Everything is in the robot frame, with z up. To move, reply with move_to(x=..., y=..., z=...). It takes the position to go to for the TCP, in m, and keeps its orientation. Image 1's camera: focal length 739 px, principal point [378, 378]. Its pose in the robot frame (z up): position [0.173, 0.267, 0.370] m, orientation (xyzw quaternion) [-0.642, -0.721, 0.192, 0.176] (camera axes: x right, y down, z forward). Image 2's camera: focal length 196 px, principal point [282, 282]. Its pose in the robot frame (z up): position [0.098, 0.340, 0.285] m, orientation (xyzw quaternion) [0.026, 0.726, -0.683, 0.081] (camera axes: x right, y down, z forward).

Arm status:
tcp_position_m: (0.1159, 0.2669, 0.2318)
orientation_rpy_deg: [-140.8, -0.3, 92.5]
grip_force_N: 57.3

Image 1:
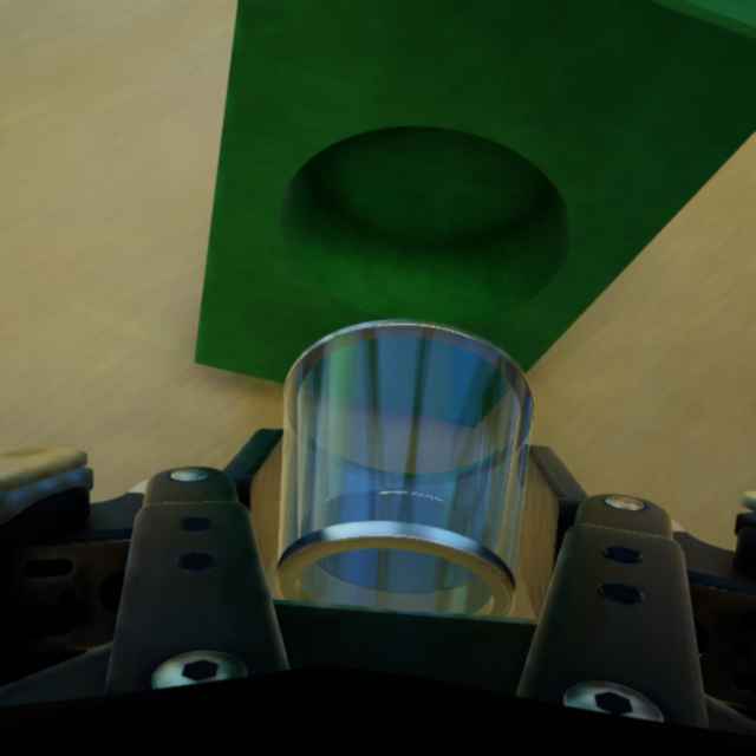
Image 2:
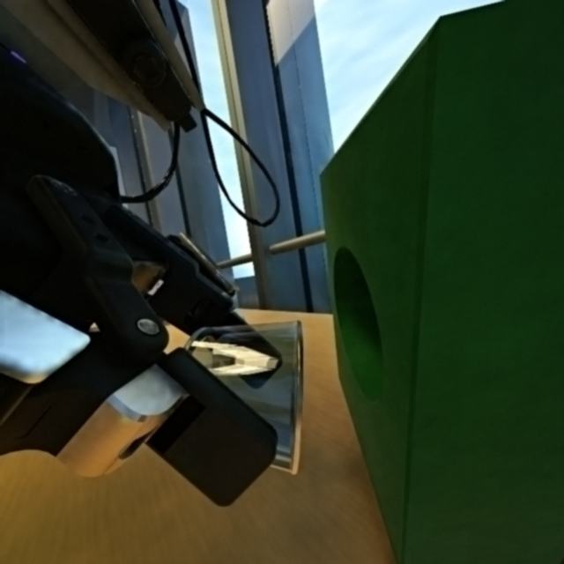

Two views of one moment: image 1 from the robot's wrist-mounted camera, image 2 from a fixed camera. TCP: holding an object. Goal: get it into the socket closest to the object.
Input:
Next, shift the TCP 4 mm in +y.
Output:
move_to(x=0.1159, y=0.2709, z=0.2318)

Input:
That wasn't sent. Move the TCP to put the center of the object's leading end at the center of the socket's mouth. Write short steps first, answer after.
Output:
Now at (0.1159, 0.2669, 0.2318)
Move by (-0.0233, -0.0004, 0.0232)
x: 0.1159 - 0.0233 = 0.0926
y: 0.2669 - 0.0004 = 0.2665
z: 0.2318 + 0.0232 = 0.2550
=> move_to(x=0.0926, y=0.2665, z=0.2550)
